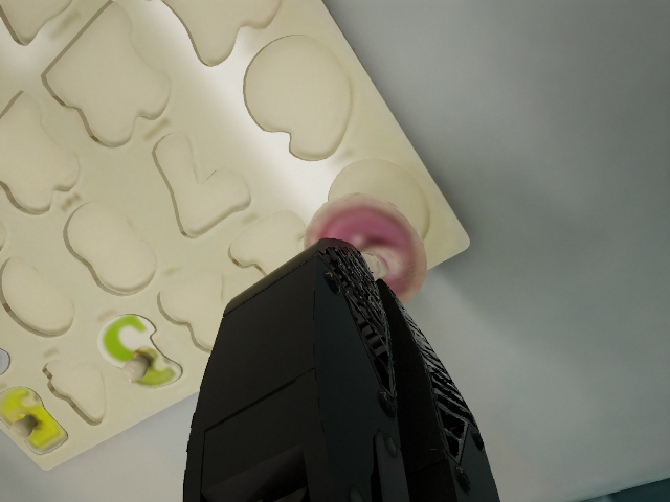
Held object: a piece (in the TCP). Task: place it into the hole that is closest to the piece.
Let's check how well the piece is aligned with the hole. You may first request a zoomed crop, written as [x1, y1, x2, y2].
[240, 110, 480, 350]
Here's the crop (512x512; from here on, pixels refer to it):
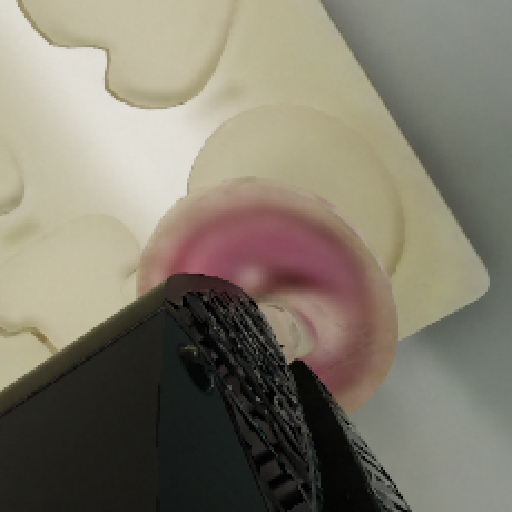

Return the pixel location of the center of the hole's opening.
(294, 219)

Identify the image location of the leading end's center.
(270, 303)

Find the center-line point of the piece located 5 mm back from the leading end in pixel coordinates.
(267, 317)

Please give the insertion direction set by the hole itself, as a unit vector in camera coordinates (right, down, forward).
[0.17, -0.37, 0.92]

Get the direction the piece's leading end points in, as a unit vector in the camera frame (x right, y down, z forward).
[0.15, -0.44, 0.89]

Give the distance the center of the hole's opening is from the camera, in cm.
19.0 cm

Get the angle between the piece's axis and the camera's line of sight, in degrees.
27°

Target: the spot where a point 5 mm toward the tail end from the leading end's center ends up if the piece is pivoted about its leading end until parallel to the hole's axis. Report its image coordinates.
(267, 315)

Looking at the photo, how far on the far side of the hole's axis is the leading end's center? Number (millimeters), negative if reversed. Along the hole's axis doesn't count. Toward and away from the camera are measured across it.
+3.7

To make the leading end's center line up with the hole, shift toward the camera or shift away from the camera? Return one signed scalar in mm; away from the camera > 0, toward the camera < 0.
-3.7
